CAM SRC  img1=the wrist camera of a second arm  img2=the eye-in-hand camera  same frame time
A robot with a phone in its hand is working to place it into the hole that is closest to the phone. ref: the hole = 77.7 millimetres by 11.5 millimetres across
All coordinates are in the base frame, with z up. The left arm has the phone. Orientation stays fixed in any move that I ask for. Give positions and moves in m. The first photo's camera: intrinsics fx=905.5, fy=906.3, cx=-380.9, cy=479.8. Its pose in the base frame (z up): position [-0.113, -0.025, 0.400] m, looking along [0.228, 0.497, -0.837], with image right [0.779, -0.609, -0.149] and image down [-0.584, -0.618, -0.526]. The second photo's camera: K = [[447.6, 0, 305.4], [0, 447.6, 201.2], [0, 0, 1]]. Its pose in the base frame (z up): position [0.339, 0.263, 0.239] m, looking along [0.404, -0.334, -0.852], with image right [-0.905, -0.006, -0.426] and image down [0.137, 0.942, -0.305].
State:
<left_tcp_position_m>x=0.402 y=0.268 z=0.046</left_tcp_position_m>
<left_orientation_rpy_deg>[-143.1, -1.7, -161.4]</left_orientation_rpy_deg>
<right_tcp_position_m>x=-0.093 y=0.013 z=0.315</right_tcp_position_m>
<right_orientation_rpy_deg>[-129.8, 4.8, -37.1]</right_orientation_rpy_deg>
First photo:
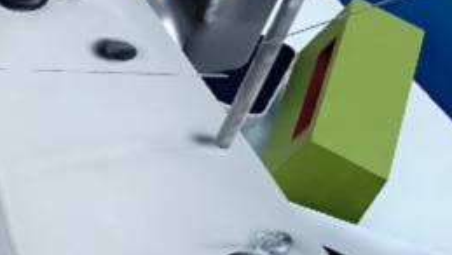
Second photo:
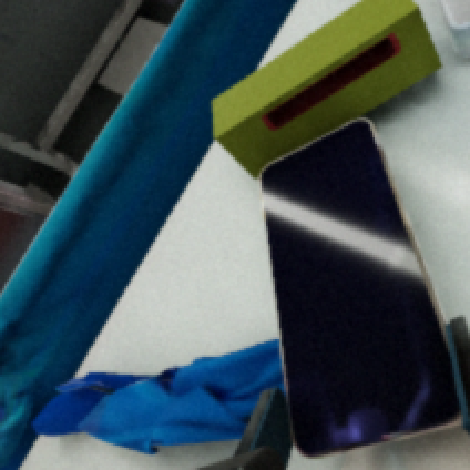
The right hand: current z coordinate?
0.315
